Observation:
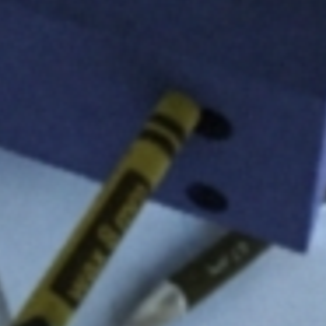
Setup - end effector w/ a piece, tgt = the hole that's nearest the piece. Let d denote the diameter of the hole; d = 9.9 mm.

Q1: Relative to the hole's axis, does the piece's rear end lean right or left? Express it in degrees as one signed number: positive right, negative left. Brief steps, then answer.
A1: Leading end at [182, 104]
30 mm back along its center line: [105, 223]
If it were straight, that would be at [124, 226]
The difference has a component of 18.6 px left
At about 5.52 px/mm, that's 18.6 / 5.52 = 3.4 mm
Its rear end leans asin(3.4 / 30) = 7° that way, so its leading end points right
Answer: -7

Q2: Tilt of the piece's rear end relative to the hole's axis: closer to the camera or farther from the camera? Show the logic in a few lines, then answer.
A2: If it were straight, the piece would be seen about 55° from end-on
It's seen about 60° from end-on
Its rear end leans 60 - 55 = 5° farther from the camera, so its leading end points closer to the camera
Answer: farther

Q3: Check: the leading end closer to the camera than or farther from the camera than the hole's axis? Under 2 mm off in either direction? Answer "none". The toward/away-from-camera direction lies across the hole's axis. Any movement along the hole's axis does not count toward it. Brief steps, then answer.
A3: Leading end at [182, 104], hole at [209, 123]
Gap along the axis ≈ 0.7 mm
Pushed straight in, it lands at [184, 102]
Its miss has a component of 8.6 px closer to the camera
Scale that way ≈ 2.9 px/mm
Offset = 8.6 / 2.9 = 3.0 mm
Answer: closer

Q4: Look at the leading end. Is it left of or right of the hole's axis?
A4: left
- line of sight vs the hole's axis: 55°
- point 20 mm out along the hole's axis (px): [173, 202]
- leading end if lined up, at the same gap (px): [208, 126]
